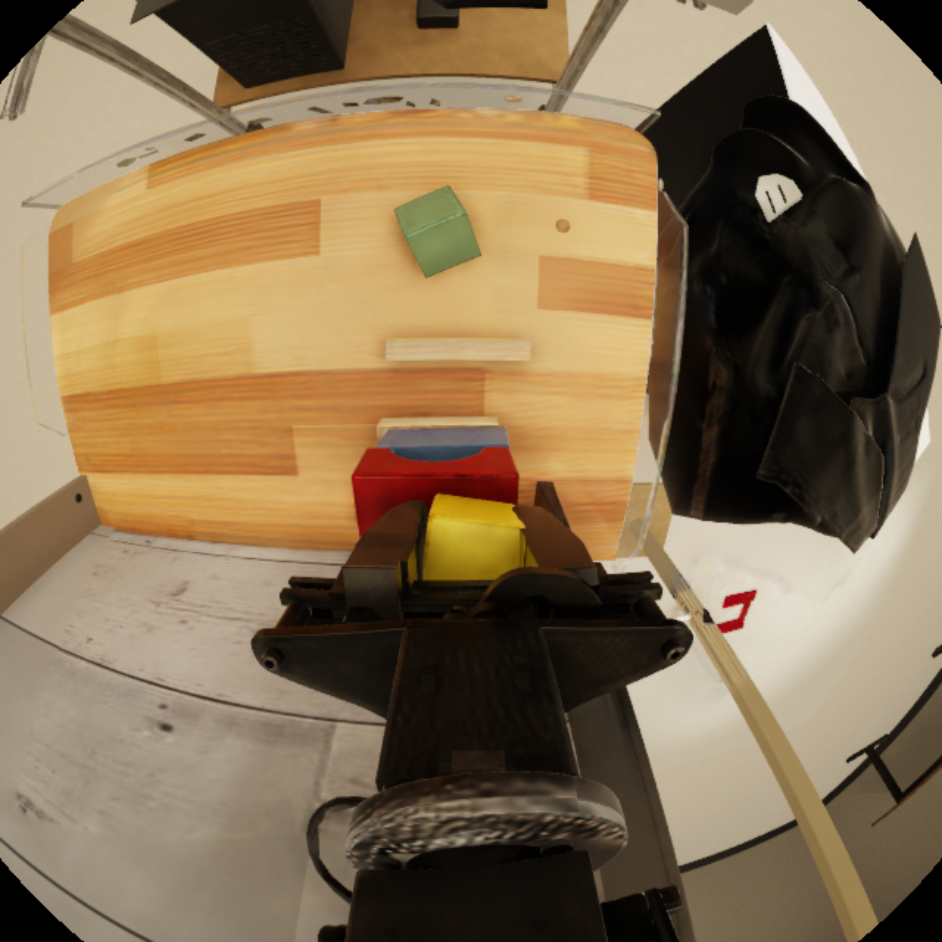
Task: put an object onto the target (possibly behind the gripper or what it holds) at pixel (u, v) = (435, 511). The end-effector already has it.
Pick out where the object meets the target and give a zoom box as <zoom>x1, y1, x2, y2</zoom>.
<zoom>320, 390, 730, 800</zoom>
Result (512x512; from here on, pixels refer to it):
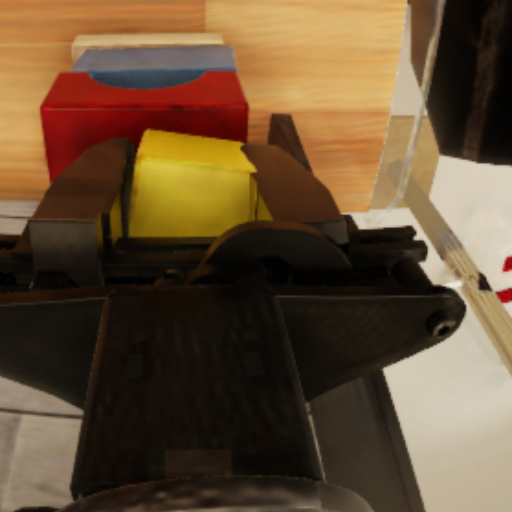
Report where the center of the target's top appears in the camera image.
(144, 151)
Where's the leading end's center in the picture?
(187, 184)
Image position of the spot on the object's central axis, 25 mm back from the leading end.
(189, 213)
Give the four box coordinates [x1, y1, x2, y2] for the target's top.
[38, 103, 250, 193]
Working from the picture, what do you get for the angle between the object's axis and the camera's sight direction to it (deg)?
17°
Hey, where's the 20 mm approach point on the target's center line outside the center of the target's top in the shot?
(141, 187)
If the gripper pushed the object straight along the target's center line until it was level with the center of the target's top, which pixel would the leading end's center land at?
(186, 171)
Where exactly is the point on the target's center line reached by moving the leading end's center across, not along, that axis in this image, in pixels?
(143, 163)
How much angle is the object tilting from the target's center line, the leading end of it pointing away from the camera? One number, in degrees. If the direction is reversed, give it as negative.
15
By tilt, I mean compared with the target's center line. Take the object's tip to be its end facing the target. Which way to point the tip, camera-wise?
Toward the camera.
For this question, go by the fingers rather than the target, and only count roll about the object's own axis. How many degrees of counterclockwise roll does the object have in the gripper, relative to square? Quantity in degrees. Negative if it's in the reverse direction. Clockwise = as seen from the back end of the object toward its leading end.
-9
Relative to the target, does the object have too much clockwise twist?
Yes.
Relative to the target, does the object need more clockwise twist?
No.
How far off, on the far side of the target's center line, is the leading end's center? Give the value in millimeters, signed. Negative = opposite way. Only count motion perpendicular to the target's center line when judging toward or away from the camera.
6.6
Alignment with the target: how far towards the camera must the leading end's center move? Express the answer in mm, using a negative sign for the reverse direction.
6.6
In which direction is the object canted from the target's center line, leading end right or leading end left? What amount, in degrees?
Right, 1°
